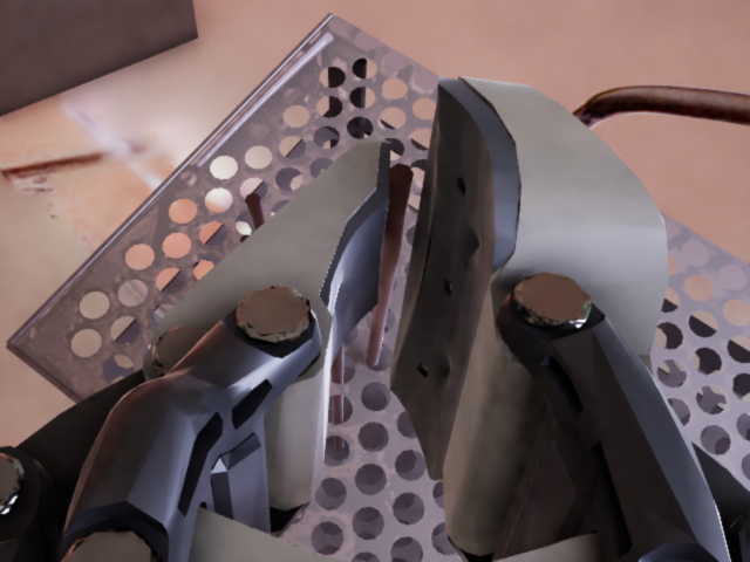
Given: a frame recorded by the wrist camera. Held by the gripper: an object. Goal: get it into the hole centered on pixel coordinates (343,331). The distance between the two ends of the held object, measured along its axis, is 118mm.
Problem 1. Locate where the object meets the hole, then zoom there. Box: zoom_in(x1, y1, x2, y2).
zoom_in(290, 300, 440, 450)
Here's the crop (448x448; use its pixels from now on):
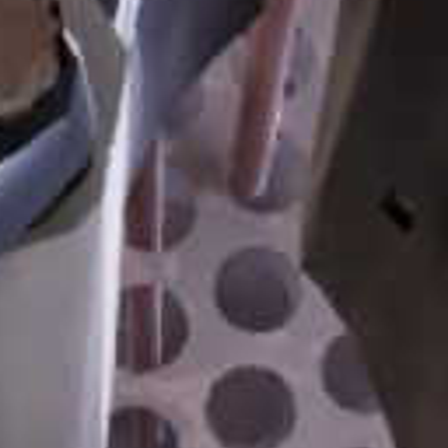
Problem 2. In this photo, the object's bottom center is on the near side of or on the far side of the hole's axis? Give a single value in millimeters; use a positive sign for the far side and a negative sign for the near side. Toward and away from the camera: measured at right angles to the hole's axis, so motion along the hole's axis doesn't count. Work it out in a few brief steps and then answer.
Bottom at [247, 181], hole at [162, 95]
Gap along the axis ≈ 3.2 mm
Pushed straight in, it lands at [246, 193]
Its miss has a component of 95.2 px to the near side
Scale that way ≈ 10.46 px/mm
Offset = 95.2 / 10.46 = 9.1 mm
=> -9.1
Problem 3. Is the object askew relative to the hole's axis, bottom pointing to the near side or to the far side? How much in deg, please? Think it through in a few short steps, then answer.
If it were straight, the object would be seen about 19° from end-on
It's seen about 13° from end-on
Its back end leans 19 - 13 = 6° to the near side, so its bottom points to the far side
=> 6° to the far side
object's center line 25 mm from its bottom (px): [257, 113]
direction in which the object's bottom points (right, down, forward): [-0.04, 0.30, 0.95]
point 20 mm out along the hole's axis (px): [161, 9]
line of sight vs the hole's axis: 21°
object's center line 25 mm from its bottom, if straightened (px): [255, 77]
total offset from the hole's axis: 12.1 mm
